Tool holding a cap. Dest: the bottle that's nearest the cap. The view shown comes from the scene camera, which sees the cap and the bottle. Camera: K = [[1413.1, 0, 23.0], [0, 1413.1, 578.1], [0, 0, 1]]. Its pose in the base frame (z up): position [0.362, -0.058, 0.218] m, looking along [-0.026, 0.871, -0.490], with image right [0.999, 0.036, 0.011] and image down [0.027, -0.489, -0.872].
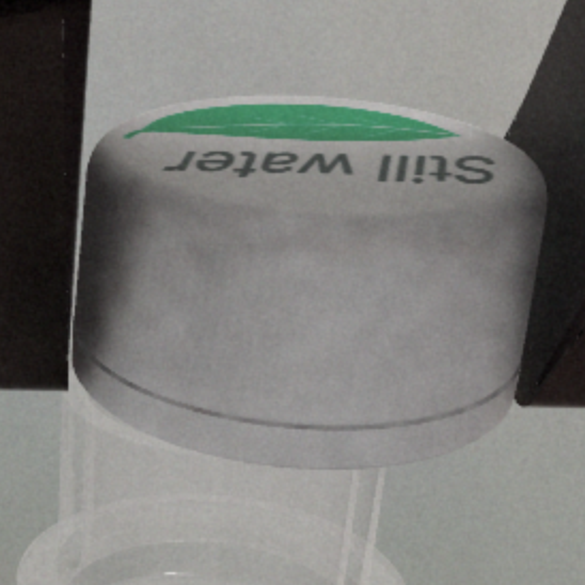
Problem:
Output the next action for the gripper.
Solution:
Tilt the cap's top 4 deg away from the camera, pivoting on its bottom. Move the cap 4.5 mm left and 1.1 mm away from the camera. Then guide it straight on.
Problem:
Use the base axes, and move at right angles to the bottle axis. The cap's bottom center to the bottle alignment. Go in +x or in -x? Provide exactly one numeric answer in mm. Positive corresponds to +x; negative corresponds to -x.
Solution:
-4.3
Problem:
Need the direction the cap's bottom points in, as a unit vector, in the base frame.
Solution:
[0.00, 0.07, -1.00]
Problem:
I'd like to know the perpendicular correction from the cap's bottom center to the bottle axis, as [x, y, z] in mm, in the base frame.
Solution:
[-4.3, 1.7, 0.0]
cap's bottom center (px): (288, 366)
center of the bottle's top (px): (226, 389)
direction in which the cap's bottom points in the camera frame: [-0.01, 0.84, 0.55]
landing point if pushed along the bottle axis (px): (284, 398)
